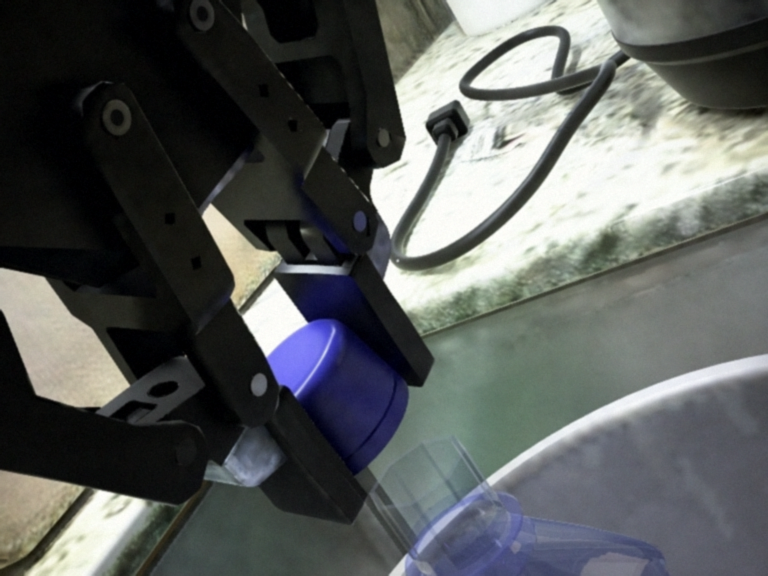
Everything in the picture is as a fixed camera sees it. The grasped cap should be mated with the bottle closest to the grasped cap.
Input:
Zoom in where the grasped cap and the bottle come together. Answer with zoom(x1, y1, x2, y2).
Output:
zoom(140, 156, 560, 576)
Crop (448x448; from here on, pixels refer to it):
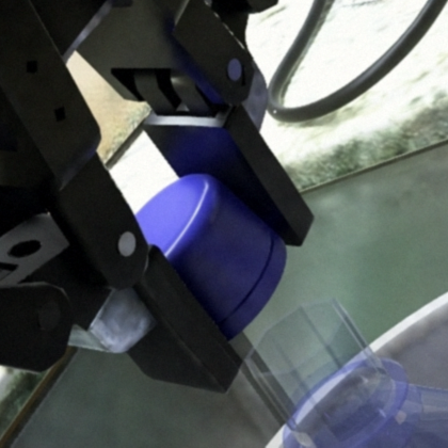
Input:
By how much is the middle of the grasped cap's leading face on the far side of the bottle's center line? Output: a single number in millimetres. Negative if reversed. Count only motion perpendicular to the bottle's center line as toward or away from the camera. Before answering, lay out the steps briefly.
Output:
Bottom at (228, 293), bottle at (295, 336)
Gap along the axis ≈ 19.7 mm
Pushed straight on, it lands at (277, 363)
Its miss has a component of 11.3 px closer to the camera
Scale that way ≈ 2.1 px/mm
Offset = 11.3 / 2.1 = 5.4 mm
=> -5.4
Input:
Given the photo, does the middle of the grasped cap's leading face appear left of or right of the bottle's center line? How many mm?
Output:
left, 6.4 mm
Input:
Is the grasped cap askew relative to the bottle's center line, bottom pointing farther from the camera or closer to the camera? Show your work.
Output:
If it were straight, the grasped cap would be seen about 67° from end-on
It's seen about 63° from end-on
Its tail end leans 67 - 63 = 4° closer to the camera, so its bottom points farther from the camera
=> farther
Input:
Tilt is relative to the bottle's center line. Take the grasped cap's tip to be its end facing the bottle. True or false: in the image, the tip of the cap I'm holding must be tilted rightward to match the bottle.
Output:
False
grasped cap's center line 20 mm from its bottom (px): (163, 233)
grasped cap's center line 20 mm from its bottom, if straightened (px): (176, 218)
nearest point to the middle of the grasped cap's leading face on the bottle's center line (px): (247, 267)
